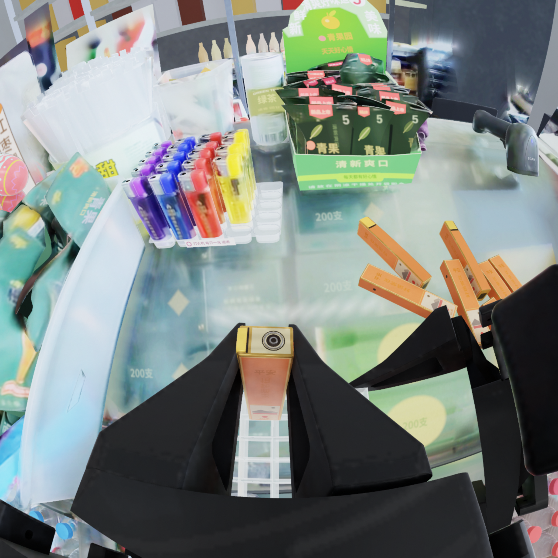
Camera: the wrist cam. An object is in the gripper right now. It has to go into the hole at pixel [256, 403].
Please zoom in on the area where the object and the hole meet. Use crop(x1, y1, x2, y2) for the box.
crop(210, 360, 310, 460)
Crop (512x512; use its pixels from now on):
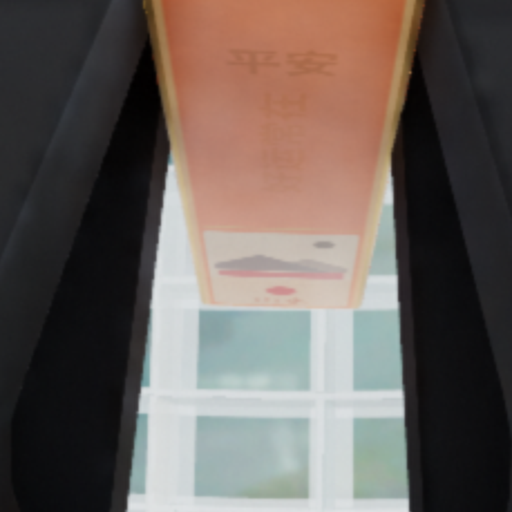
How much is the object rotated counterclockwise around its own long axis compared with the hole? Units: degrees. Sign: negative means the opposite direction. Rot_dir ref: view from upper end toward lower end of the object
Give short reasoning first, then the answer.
Across its lower end, its midline runs from (202,257) to (362,262)
Matched to the hole, that would run from (202,259) to (362,261)
So it's rolled about 1° clockwise
Answer: -1
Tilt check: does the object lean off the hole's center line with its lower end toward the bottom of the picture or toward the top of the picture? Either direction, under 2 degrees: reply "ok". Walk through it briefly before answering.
Lower end at (282,260)
50 mm back along its center line: (283,91)
If it were straight, that would be at (202,148)
The difference has a component of 58.8 px toward the top of the picture
At about 12.01 px/mm, that's 58.8 / 12.01 = 4.9 mm
Its upper end leans asin(4.9 / 50) = 6° that way, so its lower end points toward the bottom of the picture
Answer: down
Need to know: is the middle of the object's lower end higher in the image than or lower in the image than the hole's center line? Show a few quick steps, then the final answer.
Lower end at (282,260), hole at (239,224)
Gap along the axis ≈ 11.7 mm
Pushed straight in, it lands at (294,278)
Its miss has a component of 53.4 px toward the bottom of the picture
Scale that way ≈ 8.1 px/mm
Offset = 53.4 / 8.1 = 6.6 mm
Answer: lower
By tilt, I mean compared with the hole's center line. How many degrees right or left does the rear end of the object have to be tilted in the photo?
7° left.
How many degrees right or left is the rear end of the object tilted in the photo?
7° right.
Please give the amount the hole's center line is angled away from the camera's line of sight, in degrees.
15 degrees
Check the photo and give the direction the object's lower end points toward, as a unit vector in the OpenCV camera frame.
[-0.04, 0.67, 0.74]
